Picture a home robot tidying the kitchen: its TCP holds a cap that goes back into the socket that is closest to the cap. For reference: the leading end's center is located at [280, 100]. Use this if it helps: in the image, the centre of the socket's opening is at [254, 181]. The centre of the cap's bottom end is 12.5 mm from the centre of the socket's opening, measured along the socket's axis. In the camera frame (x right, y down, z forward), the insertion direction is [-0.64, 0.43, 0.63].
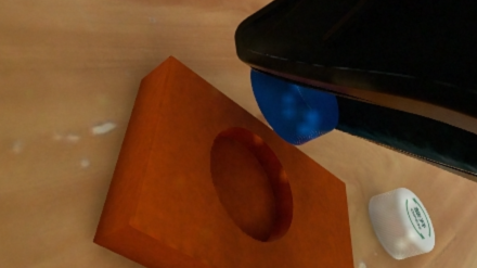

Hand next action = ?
Tilt the cap's rear end 2 degrees toward the top of the picture and 3 degrees toward the viewer, pivoting on its leading end. Move the cap 18 mm toward the bottom of the picture and 16 mm toward the viewer. Then push it straight in.
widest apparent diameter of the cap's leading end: 96 px
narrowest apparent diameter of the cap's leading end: 42 px
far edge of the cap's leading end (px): [298, 93]
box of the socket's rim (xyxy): [210, 126, 293, 241]
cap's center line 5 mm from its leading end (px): [294, 94]
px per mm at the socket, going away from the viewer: 2.0
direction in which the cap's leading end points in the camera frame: [-0.69, 0.40, 0.60]
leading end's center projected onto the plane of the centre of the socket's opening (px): [251, 117]
